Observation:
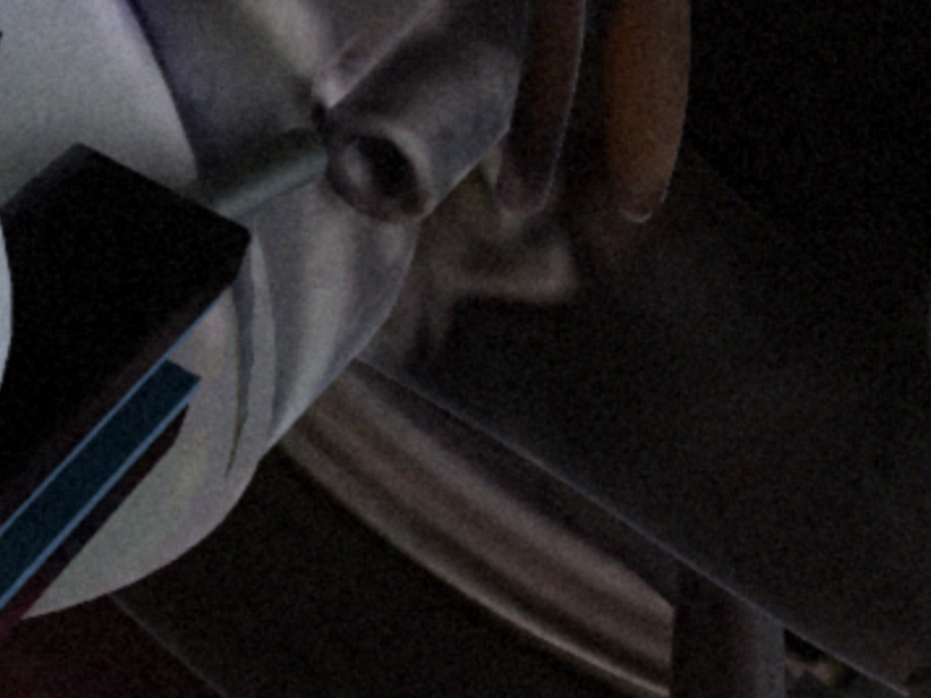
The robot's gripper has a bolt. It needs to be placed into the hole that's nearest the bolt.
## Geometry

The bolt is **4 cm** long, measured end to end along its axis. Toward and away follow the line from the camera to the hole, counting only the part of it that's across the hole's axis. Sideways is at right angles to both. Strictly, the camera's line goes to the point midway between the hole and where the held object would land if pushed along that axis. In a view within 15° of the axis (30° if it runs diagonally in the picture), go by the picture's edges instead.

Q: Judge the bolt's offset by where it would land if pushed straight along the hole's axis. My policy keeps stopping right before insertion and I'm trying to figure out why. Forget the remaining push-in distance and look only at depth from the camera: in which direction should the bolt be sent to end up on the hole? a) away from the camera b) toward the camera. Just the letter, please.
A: b
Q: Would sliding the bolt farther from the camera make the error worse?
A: Yes
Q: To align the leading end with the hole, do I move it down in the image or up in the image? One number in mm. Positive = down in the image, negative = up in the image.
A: 5.9
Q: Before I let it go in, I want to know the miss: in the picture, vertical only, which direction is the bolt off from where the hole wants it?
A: Up
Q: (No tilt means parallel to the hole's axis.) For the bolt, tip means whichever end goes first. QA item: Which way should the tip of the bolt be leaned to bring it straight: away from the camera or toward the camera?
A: The tip should be leaned 10° toward the camera.
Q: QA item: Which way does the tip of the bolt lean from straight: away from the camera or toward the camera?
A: The tip leans 10° away from the camera.
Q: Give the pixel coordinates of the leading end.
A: (307, 152)
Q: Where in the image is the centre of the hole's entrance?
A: (372, 168)
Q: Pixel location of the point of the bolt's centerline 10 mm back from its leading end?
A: (250, 182)
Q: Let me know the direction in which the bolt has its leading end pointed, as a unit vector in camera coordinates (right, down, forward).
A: [0.57, -0.37, 0.74]
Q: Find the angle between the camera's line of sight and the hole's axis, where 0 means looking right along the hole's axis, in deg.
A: 50
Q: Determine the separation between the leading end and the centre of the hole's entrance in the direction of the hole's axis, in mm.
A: 3.1
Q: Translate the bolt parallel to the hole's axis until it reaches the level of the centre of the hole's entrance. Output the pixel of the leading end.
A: (324, 136)
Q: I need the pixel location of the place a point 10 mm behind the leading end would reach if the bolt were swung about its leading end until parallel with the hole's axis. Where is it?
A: (253, 205)
